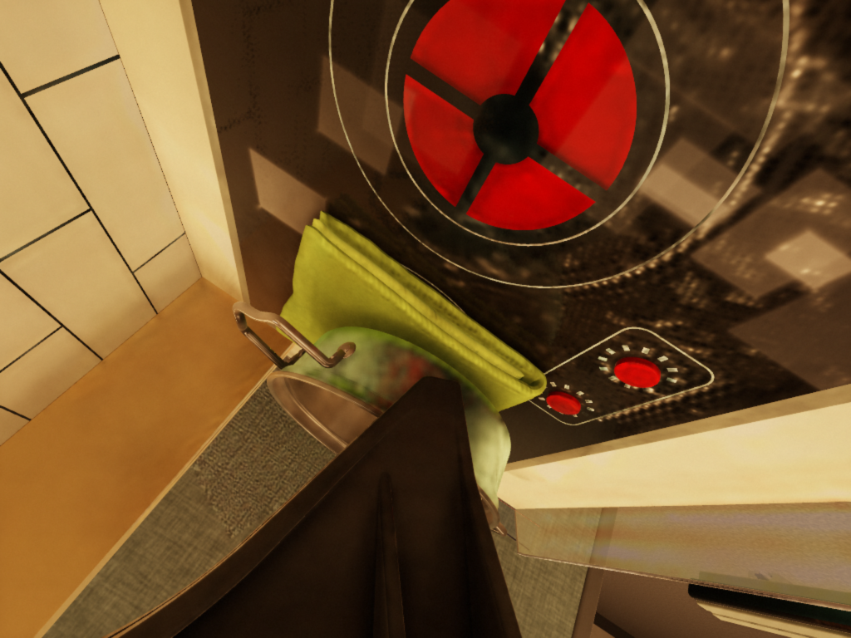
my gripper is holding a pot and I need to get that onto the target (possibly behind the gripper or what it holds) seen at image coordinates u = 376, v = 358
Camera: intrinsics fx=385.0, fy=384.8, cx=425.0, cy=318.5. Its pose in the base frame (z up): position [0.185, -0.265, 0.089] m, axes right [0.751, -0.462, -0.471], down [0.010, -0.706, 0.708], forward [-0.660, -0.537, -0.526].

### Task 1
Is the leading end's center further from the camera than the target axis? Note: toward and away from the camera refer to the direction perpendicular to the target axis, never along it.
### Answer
no
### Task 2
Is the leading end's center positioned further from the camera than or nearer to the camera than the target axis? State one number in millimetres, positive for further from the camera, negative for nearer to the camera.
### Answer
-10.3
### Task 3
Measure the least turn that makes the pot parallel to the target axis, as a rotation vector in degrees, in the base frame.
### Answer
[0, 1, 0]
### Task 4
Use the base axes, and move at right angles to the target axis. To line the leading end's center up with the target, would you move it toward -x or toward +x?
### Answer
-x
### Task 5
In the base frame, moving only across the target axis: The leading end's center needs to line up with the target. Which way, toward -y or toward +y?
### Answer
+y
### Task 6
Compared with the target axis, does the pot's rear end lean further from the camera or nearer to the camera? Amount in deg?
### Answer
further, 0.7°
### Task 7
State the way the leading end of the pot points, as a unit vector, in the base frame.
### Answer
[0.01, 0.01, -1.00]
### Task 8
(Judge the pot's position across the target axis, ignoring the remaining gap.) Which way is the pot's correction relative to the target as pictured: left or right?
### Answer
Left
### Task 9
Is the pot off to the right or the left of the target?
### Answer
It's off to the right.
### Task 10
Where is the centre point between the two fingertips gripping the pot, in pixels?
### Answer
[433, 385]
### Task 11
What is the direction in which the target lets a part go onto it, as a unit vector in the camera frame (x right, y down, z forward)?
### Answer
[0.47, -0.71, 0.53]
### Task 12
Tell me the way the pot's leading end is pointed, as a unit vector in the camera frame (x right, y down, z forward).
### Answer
[0.48, -0.71, 0.52]
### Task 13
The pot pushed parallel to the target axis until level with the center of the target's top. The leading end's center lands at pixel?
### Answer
[422, 378]
